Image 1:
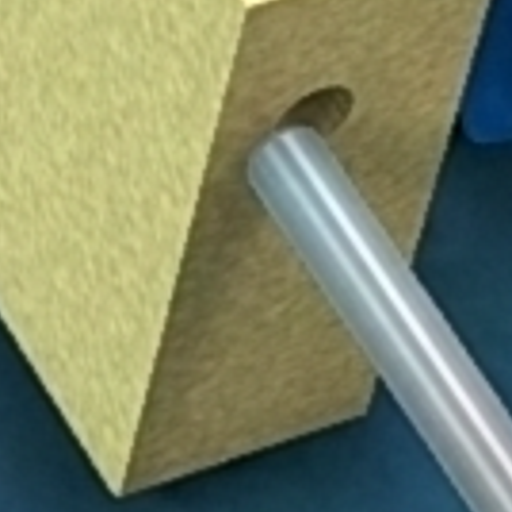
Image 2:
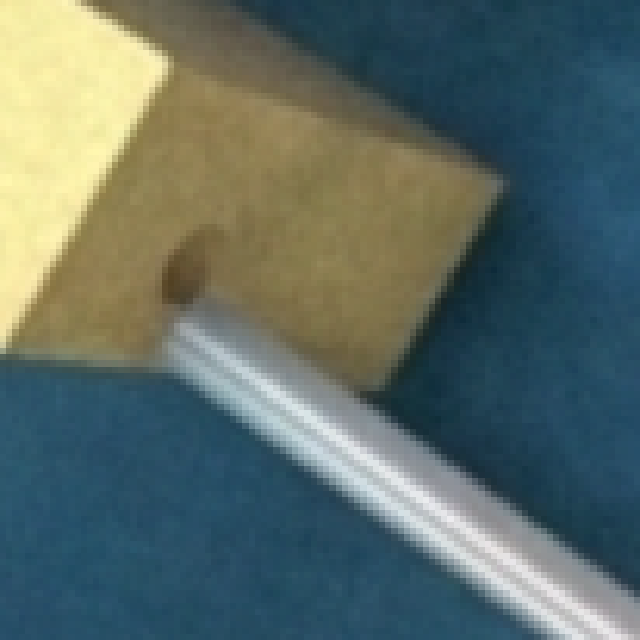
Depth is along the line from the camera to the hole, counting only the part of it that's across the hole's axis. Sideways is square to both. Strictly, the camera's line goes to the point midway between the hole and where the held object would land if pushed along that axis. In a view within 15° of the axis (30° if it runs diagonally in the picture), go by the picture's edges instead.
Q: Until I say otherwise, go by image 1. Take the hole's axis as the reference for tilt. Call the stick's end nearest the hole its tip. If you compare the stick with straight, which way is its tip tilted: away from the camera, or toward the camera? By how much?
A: Away from the camera, 4 degrees
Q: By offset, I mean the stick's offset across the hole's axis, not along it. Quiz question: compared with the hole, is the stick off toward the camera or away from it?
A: Toward it
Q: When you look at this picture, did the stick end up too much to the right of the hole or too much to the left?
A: left
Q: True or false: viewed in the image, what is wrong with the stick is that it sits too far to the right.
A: False
